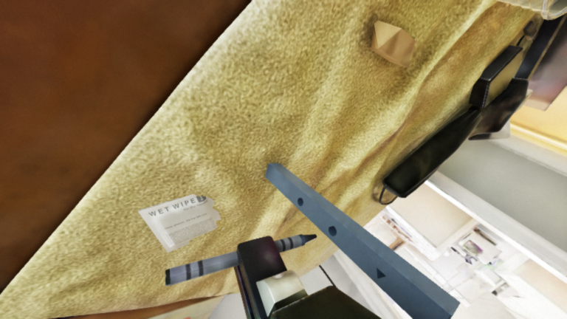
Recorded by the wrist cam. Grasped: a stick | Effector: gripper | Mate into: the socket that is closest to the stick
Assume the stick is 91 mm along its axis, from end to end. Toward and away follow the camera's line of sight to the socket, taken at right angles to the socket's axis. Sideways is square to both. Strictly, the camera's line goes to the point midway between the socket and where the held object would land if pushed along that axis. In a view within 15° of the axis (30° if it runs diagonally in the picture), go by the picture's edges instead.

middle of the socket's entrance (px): (332, 230)
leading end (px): (316, 235)
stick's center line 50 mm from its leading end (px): (248, 255)
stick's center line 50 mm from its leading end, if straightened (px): (253, 254)
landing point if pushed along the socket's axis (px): (332, 231)
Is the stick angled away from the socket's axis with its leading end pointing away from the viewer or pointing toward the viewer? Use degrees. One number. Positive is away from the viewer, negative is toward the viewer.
-8
